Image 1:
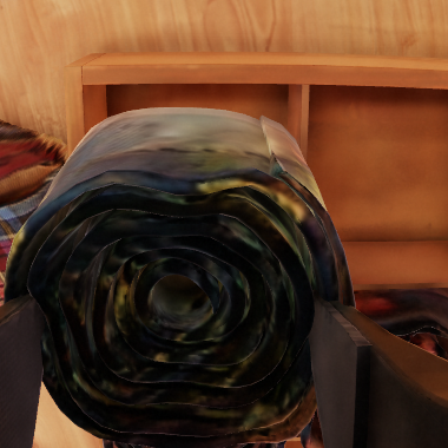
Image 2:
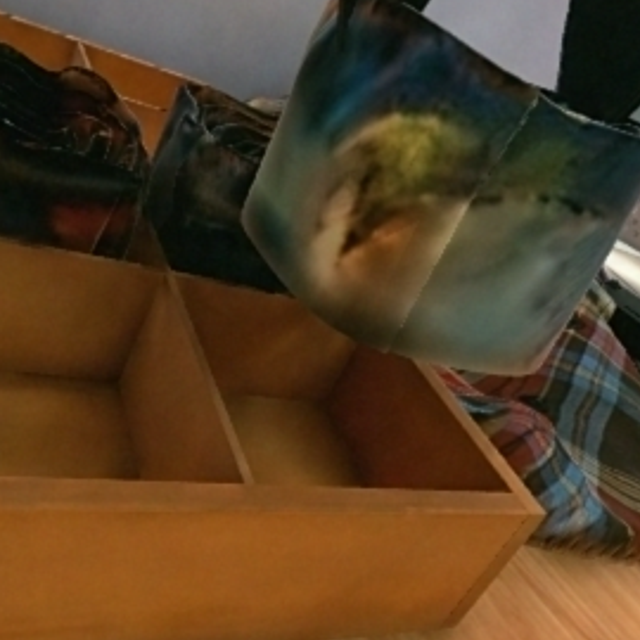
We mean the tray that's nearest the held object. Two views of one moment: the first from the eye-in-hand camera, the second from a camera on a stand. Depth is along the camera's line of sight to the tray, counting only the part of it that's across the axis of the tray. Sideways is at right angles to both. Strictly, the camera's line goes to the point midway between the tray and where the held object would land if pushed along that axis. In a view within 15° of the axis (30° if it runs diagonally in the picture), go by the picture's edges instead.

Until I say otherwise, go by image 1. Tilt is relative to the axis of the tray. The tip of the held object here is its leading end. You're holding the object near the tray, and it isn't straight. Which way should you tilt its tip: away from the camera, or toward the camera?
away
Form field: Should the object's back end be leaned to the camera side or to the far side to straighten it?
The back end should be leaned 3° to the camera side.
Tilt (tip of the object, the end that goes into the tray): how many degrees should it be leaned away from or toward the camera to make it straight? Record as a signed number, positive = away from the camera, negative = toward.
3°
